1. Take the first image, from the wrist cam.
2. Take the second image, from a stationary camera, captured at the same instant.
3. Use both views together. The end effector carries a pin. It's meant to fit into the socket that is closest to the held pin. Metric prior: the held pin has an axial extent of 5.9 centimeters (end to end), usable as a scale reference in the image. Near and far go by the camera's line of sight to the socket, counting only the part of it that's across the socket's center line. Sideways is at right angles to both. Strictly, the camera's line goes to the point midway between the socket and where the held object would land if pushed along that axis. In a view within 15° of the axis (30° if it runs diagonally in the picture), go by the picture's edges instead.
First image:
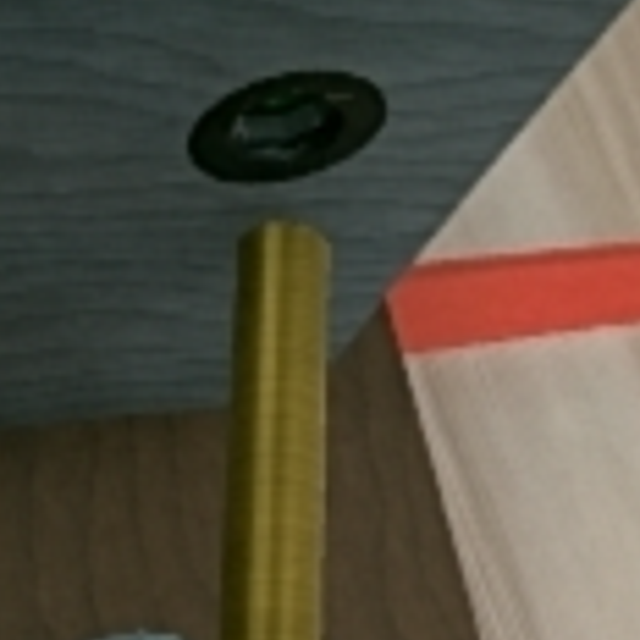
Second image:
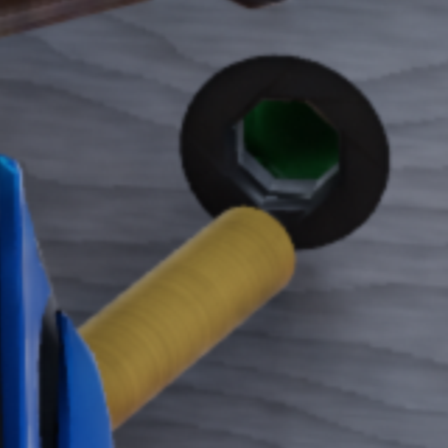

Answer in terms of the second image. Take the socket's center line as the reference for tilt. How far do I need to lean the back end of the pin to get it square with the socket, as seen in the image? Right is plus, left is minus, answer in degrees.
13.7°
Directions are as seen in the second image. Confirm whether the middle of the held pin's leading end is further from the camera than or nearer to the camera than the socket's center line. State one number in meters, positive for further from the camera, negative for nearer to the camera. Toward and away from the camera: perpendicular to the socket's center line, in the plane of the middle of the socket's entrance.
+0.0045
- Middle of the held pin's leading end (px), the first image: (283, 243)
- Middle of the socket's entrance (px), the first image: (288, 128)
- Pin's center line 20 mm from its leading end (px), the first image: (275, 441)
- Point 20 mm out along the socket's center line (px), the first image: (336, 323)
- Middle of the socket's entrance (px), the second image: (285, 152)
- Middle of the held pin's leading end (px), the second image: (255, 248)
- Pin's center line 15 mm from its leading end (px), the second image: (171, 317)
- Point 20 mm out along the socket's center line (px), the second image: (234, 252)
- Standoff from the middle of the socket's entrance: 0.0093 m
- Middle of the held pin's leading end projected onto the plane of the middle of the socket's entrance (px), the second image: (278, 202)
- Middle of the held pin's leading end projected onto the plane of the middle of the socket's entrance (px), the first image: (262, 157)
